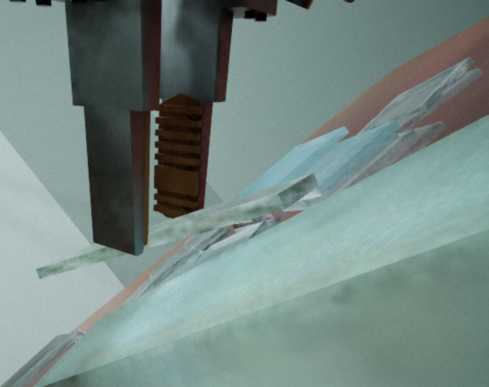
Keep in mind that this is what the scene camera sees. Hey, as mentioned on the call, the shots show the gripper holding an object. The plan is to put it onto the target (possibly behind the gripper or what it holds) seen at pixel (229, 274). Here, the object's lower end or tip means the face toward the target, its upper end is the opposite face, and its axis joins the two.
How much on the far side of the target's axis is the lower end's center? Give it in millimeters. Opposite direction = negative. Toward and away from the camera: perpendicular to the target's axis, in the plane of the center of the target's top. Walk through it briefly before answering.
Lower end at (157,239), target at (229,274)
Gap along the axis ≈ 16.1 mm
Pushed straight on, it lands at (189,279)
Its miss has a component of 20.4 px further from the camera
Scale that way ≈ 0.8 px/mm
Offset = 20.4 / 0.8 = 25.5 mm
=> 25.5

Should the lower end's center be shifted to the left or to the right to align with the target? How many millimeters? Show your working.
Lower end at (157,239), target at (229,274)
Gap along the axis ≈ 16.1 mm
Pushed straight on, it lands at (189,279)
Its miss has a component of 34.5 px to the left
Scale that way ≈ 3.52 px/mm
Offset = 34.5 / 3.52 = 9.8 mm
=> Right, 9.8 mm

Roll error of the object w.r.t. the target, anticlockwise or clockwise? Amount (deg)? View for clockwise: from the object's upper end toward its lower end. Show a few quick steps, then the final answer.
Across its lower end, its midline runs from (65,266) to (303,196)
Matched to the target, that would run from (74,262) to (296,201)
So it's rolled about 6° anticlockwise
=> Anticlockwise, 6°

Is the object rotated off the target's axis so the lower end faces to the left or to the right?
Left
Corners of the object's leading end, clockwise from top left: (39,279), (87,256), (318,186), (285,209)
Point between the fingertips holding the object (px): (152,227)
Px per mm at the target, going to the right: 3.9
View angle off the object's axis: 84°
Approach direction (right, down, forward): [0.62, 0.78, -0.01]
